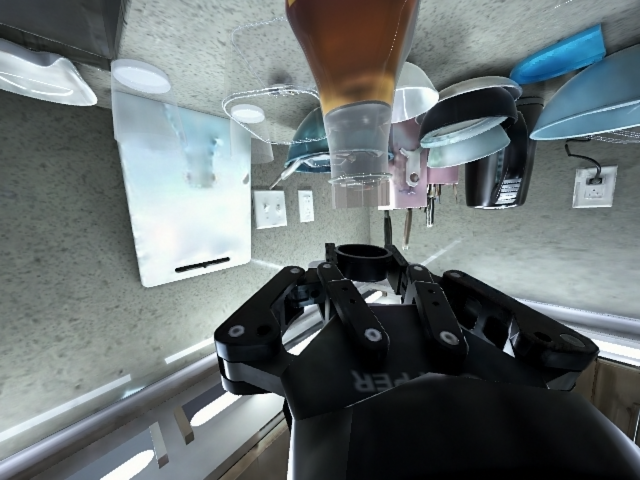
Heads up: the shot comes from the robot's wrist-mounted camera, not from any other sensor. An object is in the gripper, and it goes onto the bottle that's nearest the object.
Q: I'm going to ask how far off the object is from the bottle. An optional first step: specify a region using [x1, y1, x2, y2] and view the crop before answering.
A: [300, 200, 410, 310]
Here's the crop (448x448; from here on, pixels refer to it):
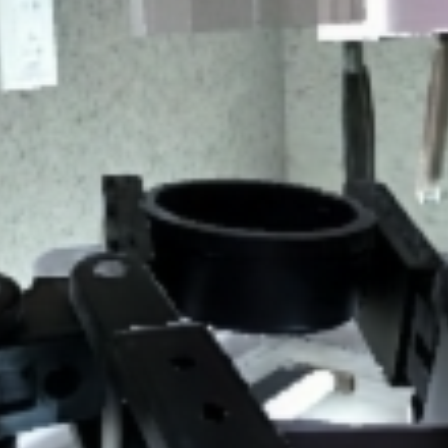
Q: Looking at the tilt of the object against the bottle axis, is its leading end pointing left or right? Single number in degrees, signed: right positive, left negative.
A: 5
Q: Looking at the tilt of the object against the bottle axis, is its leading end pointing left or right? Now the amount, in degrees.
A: Right, 5°
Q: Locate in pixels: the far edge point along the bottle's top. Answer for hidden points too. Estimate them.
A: (247, 27)
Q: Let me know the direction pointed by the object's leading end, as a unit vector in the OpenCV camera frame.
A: [0.02, -0.98, -0.21]
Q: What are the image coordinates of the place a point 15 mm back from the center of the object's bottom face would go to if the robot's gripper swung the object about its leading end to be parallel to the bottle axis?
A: (257, 285)
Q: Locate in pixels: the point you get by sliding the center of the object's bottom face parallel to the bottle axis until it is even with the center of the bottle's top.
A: (248, 28)
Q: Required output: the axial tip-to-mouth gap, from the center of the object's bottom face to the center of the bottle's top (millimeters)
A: 31 mm
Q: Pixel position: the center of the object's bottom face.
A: (254, 203)
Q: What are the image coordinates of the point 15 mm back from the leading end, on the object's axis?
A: (249, 283)
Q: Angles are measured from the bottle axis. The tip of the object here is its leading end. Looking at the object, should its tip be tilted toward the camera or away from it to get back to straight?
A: away
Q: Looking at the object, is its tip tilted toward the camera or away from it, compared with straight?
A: toward
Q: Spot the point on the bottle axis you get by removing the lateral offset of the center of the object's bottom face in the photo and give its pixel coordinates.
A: (253, 222)
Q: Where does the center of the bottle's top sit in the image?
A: (247, 29)
